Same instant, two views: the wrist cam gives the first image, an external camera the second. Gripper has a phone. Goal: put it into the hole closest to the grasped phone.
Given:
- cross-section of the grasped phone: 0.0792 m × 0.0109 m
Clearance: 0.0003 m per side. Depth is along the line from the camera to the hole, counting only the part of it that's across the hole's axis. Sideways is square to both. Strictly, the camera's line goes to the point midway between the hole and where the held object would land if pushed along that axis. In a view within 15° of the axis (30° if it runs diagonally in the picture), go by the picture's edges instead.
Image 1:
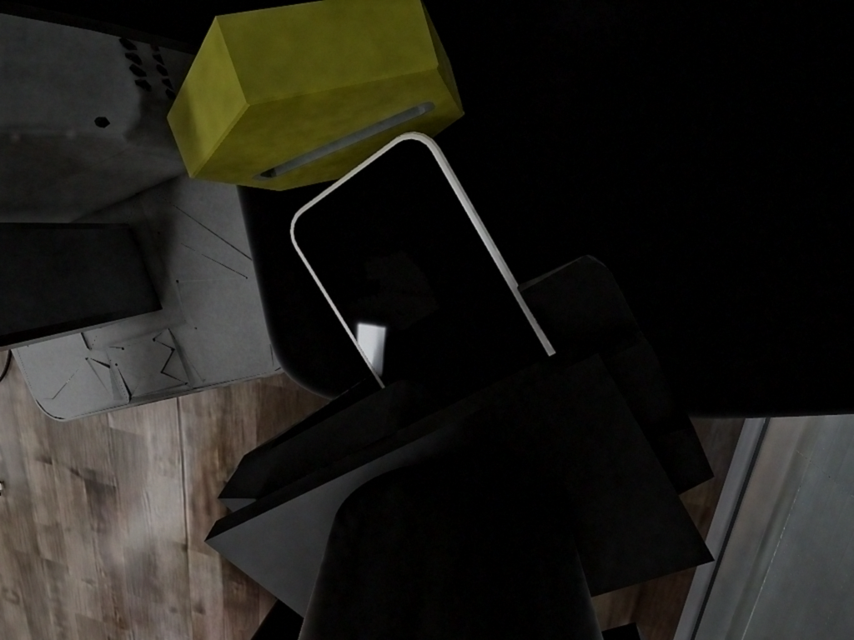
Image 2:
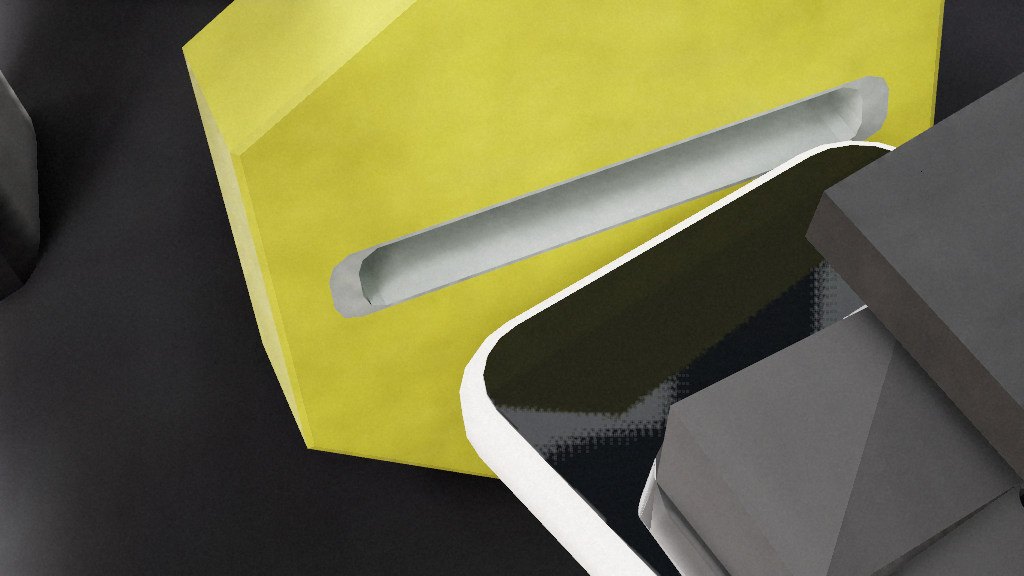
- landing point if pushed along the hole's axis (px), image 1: (338, 145)
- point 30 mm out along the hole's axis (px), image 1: (361, 212)
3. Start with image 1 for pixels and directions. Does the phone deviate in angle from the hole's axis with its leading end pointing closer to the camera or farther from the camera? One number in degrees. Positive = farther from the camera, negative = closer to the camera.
5
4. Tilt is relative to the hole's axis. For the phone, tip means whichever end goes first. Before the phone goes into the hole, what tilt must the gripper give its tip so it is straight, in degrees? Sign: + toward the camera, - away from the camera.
+5°
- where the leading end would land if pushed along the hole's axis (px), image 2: (617, 196)
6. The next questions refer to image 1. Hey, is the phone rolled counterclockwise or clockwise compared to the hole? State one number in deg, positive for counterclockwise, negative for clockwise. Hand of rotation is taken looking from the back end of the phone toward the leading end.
-1
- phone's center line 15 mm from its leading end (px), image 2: (723, 313)
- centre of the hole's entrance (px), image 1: (338, 144)
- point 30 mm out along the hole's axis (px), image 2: (708, 331)
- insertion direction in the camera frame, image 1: [-0.30, -0.94, -0.15]
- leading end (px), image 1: (348, 174)
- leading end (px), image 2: (655, 253)
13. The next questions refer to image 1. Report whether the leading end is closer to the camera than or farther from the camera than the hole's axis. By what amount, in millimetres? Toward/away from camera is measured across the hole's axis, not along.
0.3 mm farther
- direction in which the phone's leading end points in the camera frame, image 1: [-0.51, -0.86, -0.08]
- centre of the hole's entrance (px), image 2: (618, 194)
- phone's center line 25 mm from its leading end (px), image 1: (378, 224)
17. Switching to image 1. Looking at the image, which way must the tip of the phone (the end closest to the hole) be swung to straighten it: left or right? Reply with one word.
right
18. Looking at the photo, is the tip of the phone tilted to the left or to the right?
To the left.
